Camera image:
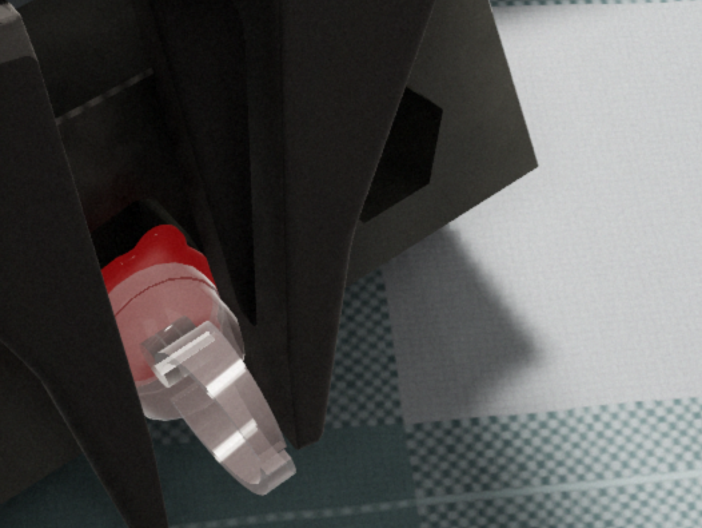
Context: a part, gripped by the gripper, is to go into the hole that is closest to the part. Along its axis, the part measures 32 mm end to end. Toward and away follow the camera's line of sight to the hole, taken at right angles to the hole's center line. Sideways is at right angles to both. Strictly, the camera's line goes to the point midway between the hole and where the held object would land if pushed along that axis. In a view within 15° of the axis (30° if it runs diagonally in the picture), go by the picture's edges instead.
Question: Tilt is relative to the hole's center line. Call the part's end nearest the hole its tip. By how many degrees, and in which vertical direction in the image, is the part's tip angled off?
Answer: 2° up

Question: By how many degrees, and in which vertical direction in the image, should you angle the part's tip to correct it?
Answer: 2° down

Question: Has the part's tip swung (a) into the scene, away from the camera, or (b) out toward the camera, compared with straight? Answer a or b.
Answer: b

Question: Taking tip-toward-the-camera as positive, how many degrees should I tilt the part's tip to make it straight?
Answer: -10 degrees
